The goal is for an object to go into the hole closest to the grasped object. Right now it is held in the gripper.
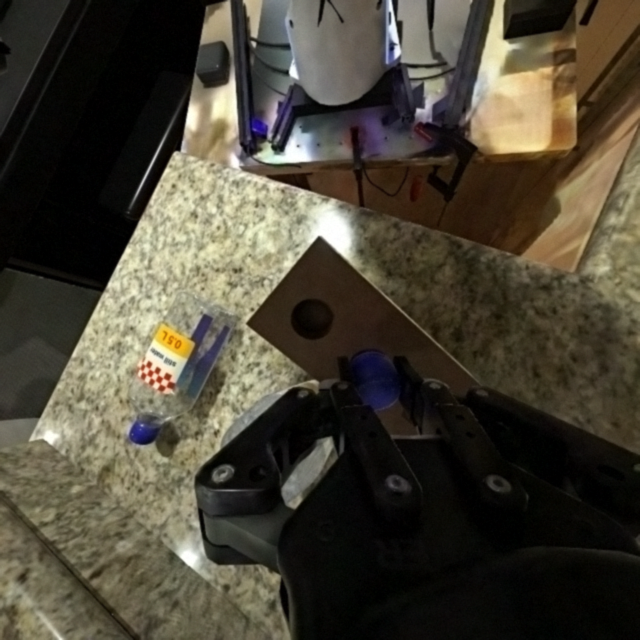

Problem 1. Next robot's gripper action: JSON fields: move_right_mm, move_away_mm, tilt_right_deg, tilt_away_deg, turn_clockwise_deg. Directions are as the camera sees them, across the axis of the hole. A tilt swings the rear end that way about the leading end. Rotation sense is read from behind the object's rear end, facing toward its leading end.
{"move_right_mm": -0.1, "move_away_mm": 16.2, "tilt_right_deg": 0, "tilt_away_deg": -10, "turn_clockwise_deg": 0}
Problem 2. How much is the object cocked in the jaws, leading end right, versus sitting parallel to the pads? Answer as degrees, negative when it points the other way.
0
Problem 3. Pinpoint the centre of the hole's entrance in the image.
(369, 367)
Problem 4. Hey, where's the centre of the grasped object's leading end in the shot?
(369, 369)
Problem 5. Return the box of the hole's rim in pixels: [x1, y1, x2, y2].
[348, 348, 390, 385]
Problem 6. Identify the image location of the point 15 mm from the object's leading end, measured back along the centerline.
(373, 384)
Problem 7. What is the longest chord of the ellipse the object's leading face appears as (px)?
45
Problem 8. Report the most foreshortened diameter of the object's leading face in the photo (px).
35
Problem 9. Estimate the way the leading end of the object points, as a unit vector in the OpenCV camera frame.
[0.00, -0.46, 0.89]
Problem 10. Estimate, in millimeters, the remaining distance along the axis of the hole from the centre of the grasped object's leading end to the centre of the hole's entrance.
30.2 mm
